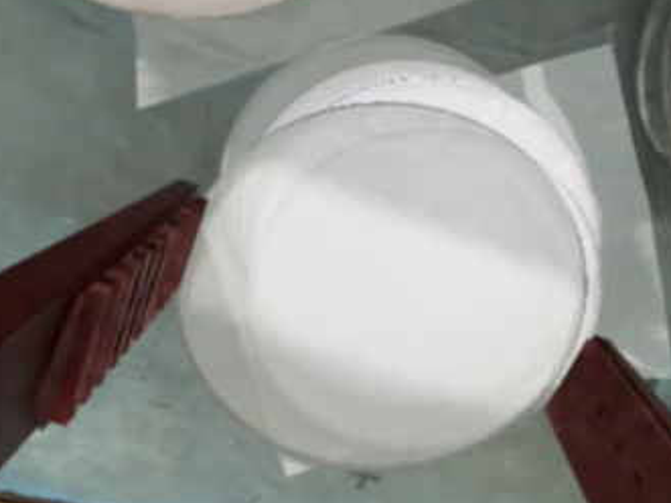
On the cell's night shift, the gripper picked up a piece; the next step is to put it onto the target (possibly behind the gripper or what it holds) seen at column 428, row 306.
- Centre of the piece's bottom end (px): [384, 304]
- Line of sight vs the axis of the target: 28 degrees
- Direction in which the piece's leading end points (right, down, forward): [-0.06, -0.31, 0.95]
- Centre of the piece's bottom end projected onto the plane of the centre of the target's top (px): [383, 285]
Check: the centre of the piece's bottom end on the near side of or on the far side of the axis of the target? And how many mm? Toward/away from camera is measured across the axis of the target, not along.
7.4 mm to the near side
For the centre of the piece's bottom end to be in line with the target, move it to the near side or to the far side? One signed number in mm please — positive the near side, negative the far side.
-7.4
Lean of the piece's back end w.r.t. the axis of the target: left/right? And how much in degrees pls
1 degree left
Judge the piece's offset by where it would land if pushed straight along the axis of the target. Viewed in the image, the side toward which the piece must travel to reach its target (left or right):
Right
